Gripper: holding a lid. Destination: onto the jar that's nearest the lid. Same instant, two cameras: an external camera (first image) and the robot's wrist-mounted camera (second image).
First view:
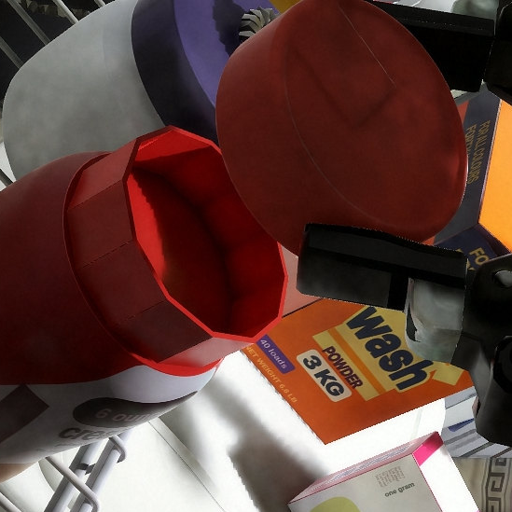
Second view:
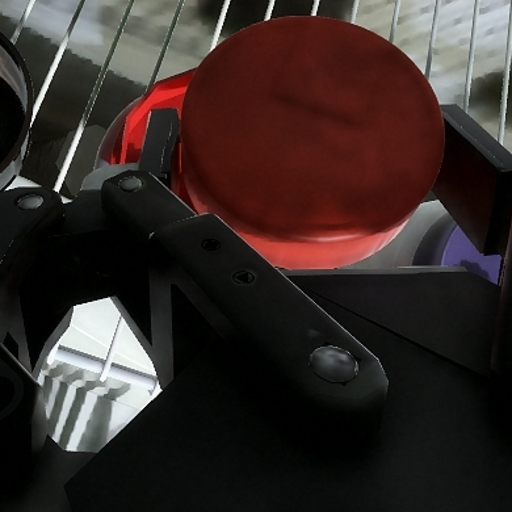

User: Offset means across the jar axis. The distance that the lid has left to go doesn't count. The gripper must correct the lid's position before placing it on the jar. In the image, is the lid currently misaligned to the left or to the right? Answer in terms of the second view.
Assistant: To the right

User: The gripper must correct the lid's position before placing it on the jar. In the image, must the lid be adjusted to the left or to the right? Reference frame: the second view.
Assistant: To the left

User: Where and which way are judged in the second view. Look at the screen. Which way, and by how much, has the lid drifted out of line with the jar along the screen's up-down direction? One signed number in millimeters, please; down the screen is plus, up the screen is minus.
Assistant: +6.8 mm

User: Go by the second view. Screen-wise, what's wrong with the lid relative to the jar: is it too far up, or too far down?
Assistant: It's too far down on the screen.

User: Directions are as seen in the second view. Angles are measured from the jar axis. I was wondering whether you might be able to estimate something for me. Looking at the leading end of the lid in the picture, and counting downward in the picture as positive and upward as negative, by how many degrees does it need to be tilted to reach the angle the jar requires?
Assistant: -11.0°

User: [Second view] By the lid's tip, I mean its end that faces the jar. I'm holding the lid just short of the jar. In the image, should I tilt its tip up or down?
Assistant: Up

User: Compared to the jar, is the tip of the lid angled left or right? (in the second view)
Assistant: Right.

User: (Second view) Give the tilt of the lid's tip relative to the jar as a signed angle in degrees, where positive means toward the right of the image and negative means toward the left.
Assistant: +11.8°

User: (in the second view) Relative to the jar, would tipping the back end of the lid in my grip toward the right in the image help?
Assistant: Yes
